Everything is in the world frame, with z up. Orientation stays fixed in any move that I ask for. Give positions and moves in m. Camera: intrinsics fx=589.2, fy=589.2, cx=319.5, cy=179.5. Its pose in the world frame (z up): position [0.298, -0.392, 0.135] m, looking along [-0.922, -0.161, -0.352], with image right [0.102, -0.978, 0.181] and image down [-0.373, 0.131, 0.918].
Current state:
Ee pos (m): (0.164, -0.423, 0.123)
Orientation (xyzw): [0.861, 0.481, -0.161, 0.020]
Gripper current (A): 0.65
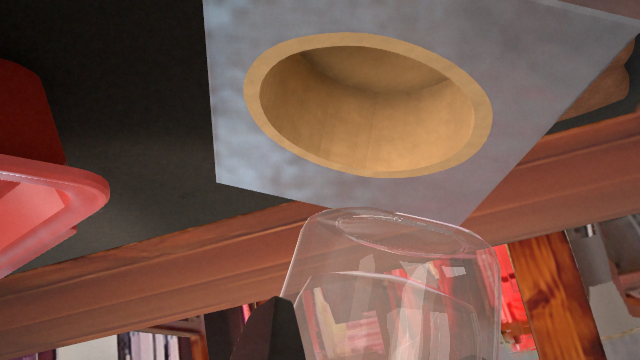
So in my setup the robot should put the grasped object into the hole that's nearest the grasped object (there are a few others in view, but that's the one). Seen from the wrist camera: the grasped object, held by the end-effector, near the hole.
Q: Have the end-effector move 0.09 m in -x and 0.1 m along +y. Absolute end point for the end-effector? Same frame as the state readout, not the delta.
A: (0.074, -0.323, 0.123)
